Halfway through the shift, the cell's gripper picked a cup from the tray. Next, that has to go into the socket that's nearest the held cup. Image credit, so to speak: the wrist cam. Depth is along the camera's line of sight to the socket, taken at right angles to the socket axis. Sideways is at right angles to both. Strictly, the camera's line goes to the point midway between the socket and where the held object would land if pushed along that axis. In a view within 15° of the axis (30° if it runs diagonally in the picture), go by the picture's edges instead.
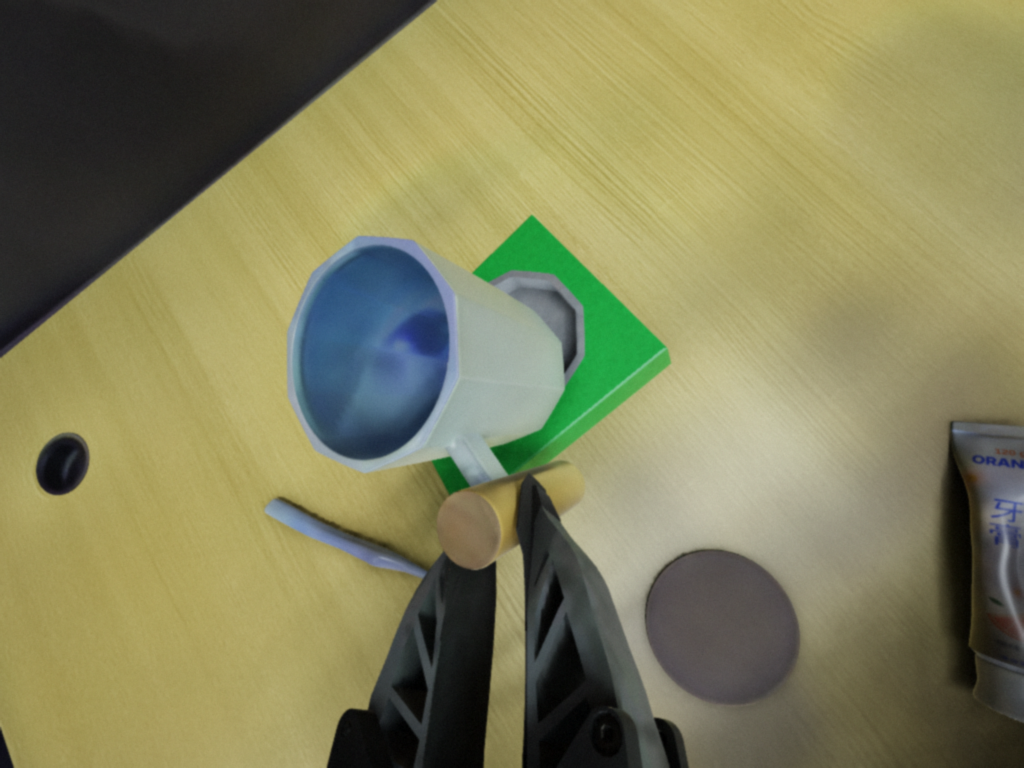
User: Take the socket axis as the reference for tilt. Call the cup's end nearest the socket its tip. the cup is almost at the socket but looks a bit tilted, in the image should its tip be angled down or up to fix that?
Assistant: its tip should be angled down.

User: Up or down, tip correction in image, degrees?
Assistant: Down 9°

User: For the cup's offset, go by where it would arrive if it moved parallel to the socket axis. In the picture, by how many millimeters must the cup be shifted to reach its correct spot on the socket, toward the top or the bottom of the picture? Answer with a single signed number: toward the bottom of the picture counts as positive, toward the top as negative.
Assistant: -19.2 mm

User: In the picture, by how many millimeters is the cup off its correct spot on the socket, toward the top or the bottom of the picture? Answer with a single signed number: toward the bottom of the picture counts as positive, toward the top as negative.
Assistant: +19.2 mm

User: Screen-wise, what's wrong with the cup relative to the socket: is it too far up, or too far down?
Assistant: It's too far down on the screen.

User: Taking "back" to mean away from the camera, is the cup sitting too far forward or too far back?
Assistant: too far forward
